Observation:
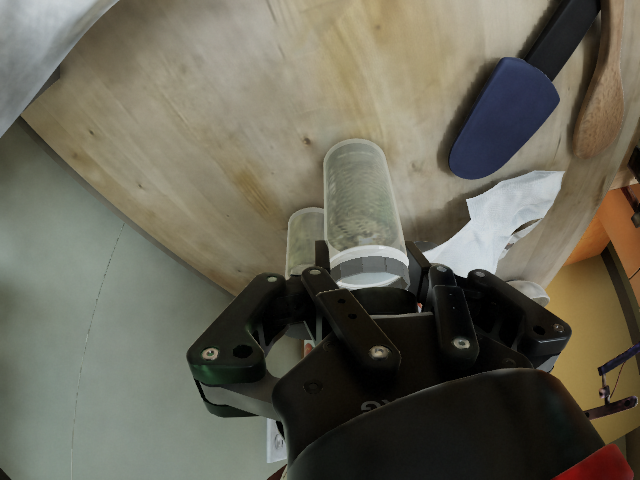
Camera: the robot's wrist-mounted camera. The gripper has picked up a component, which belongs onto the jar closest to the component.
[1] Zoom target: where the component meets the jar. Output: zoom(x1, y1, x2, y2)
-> zoom(280, 240, 450, 410)
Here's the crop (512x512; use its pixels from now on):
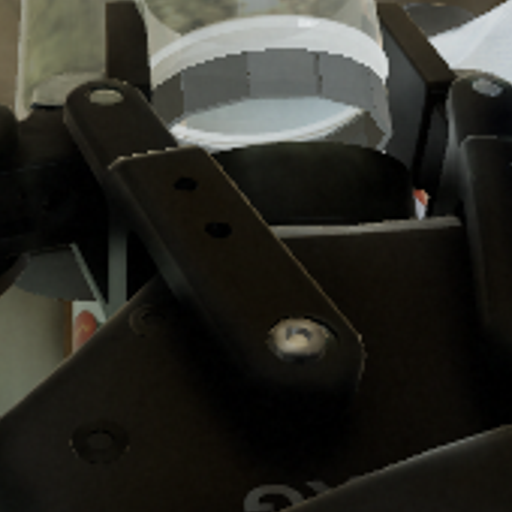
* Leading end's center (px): (271, 203)
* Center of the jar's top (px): (267, 152)
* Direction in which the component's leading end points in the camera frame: [-0.01, -0.81, 0.58]
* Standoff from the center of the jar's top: 8 mm
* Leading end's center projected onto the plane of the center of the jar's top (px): (267, 161)
